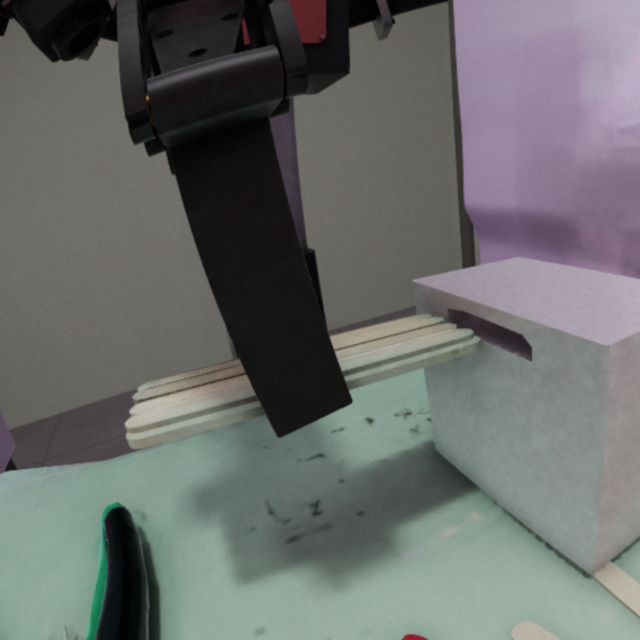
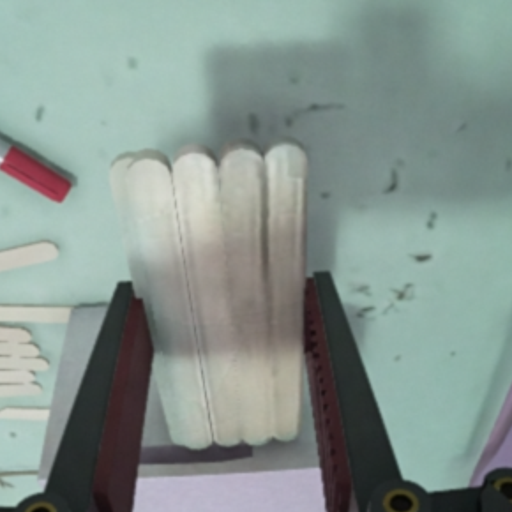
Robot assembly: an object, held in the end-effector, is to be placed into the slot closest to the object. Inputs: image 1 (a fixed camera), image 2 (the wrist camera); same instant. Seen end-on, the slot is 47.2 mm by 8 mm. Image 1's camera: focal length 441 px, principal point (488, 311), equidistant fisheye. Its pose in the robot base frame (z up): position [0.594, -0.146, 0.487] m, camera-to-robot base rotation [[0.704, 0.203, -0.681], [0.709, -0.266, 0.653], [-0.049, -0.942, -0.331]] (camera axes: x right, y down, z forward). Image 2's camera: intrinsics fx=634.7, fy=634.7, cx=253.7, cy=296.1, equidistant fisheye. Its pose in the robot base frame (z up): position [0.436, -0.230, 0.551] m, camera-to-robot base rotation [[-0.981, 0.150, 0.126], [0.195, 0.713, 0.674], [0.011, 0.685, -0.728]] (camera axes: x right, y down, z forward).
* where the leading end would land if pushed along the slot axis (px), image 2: (237, 443)
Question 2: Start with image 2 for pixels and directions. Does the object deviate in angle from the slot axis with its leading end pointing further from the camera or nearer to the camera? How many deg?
further, 1 degree
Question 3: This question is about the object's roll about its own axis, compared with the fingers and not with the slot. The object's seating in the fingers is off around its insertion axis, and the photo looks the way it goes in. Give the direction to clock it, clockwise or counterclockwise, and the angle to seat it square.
clockwise, 3°
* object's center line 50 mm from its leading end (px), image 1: (320, 362)
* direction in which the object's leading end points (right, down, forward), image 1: [0.81, -0.21, 0.55]
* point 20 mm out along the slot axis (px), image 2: (175, 420)
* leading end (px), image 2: (237, 441)
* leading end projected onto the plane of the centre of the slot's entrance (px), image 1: (455, 326)
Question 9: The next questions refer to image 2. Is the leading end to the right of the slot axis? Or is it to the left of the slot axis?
right
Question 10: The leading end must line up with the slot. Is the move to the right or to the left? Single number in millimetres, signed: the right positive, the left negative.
-18.9
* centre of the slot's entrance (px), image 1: (484, 330)
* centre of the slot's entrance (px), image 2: (183, 454)
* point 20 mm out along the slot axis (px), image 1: (432, 346)
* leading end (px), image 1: (452, 327)
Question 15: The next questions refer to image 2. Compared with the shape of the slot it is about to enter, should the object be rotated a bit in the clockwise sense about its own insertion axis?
Yes
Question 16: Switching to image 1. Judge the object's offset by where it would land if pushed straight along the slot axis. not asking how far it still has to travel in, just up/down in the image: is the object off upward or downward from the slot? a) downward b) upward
b
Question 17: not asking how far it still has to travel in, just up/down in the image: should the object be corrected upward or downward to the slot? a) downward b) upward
a
